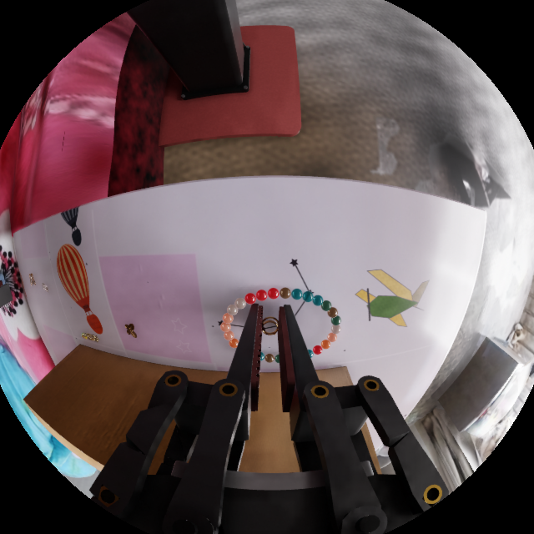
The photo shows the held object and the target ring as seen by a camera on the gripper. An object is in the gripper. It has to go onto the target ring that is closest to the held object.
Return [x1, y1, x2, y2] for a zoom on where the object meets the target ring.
[220, 270, 320, 370]
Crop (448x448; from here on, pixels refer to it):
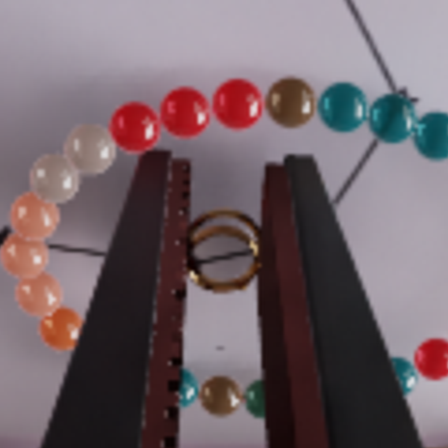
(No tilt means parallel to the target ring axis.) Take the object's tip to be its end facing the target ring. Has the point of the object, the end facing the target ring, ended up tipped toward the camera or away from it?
Away from it
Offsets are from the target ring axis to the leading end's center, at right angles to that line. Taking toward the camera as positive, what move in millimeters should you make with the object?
-6 mm
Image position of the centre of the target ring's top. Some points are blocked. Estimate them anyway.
x=223, y=265
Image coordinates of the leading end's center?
x=221, y=248
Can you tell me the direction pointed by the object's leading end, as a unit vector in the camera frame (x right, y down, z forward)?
[-0.01, 0.10, 0.99]
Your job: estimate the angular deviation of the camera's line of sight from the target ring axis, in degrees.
34°
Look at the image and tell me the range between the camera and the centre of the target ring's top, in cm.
14.9 cm
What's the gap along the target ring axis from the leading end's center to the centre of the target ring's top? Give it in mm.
5 mm
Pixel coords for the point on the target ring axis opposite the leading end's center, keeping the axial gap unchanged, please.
x=224, y=282
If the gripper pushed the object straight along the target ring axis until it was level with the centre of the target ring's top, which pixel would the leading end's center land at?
x=221, y=231
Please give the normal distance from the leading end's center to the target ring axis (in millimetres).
6 mm
